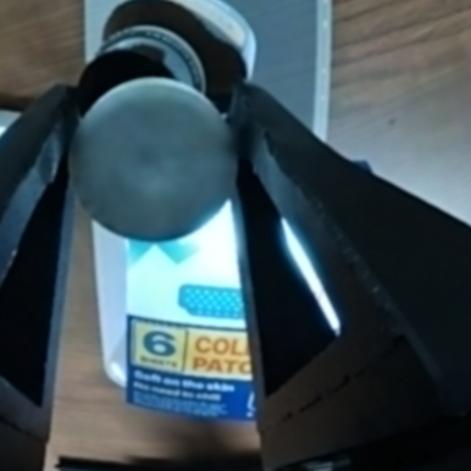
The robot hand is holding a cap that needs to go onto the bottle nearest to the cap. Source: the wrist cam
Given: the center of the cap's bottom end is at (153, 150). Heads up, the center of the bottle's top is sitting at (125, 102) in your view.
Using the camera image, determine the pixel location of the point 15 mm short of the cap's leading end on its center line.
(153, 167)

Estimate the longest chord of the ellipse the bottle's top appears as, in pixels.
112 px

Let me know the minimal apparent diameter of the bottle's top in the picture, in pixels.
101 px

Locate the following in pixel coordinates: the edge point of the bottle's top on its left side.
(73, 97)

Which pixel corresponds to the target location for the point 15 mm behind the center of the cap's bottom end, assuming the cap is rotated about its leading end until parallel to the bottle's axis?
(131, 181)

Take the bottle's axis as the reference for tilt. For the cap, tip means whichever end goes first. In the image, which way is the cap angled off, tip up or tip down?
Tip down

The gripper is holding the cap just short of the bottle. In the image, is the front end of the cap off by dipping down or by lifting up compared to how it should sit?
down

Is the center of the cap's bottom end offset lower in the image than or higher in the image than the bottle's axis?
Lower

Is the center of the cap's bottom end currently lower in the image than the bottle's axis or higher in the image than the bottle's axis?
Lower

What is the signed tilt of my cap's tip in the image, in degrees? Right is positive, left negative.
-14°

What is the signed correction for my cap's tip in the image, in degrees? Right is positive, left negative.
14°

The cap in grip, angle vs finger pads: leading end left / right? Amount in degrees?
Right, 1 degree
